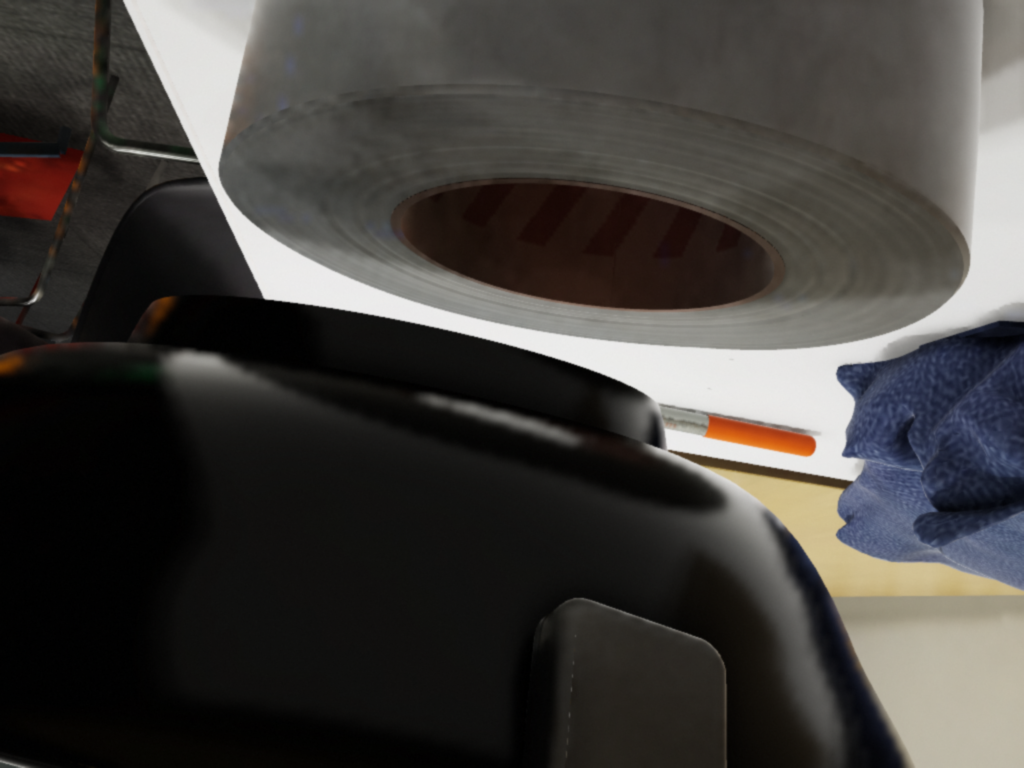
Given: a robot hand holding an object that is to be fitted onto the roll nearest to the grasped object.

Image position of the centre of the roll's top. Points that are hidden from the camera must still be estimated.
(582, 256)

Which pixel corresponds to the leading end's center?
(407, 366)

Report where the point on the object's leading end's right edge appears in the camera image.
(661, 416)

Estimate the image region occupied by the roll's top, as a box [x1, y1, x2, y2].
[220, 96, 965, 350]

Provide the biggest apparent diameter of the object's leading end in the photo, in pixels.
526 px

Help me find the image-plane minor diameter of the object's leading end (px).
78 px

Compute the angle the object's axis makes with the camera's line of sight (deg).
82 degrees

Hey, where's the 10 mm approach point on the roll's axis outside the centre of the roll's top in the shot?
(575, 303)

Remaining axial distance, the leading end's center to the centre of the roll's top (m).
0.0305 m

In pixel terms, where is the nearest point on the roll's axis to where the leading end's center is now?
(560, 402)

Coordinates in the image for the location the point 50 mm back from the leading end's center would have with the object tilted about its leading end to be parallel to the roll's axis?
(359, 635)

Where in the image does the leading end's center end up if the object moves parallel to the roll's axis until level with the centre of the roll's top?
(435, 214)

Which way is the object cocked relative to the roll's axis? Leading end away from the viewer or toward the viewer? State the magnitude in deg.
Toward, 2 degrees

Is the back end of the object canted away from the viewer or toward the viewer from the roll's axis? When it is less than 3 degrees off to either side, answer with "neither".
neither

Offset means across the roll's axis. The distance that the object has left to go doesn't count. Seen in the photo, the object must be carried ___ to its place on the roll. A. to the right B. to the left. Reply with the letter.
A

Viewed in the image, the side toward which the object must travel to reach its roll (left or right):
Right

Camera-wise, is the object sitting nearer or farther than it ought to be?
nearer

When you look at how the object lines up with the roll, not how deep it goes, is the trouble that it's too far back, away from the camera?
No
